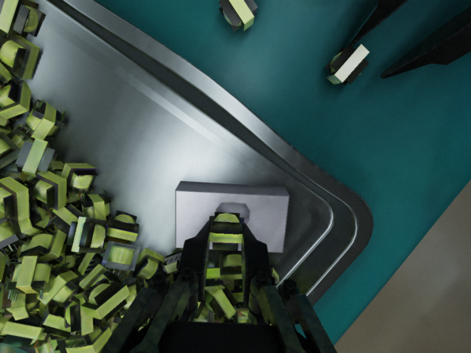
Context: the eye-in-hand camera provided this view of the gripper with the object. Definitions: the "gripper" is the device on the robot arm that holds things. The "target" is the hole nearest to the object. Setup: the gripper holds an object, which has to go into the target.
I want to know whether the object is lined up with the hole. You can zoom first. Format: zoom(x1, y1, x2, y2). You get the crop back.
zoom(180, 160, 280, 260)
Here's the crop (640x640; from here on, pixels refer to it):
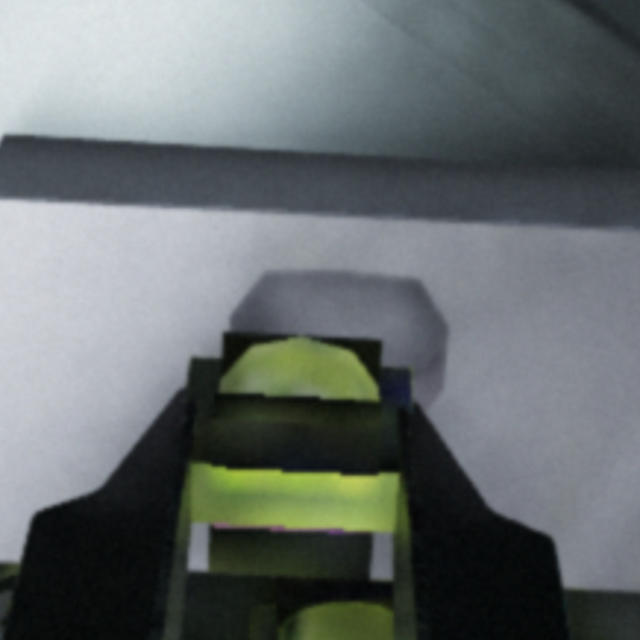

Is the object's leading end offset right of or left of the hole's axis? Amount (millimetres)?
Left, 4 mm

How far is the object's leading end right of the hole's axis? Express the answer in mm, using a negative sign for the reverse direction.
-4

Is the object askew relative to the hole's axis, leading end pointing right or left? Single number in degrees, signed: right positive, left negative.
1

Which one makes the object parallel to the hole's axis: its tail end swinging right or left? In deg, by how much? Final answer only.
Right, 1 degree

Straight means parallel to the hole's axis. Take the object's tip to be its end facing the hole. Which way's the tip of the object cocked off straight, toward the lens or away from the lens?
Toward

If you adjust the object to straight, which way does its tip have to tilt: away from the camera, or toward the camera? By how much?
Away from the camera, 10 degrees

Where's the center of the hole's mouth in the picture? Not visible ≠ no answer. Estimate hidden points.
(337, 352)

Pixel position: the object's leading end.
(299, 390)

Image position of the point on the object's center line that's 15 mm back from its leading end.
(294, 476)

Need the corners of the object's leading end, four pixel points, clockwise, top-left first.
(190, 356), (412, 368), (407, 424), (189, 412)

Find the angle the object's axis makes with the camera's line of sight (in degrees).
36 degrees

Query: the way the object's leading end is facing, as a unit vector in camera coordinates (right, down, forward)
[0.01, -0.45, 0.89]

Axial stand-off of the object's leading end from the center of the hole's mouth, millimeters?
11 mm

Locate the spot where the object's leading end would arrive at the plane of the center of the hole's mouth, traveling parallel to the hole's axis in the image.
(301, 347)

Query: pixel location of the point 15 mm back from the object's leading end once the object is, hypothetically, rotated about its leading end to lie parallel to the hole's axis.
(296, 453)
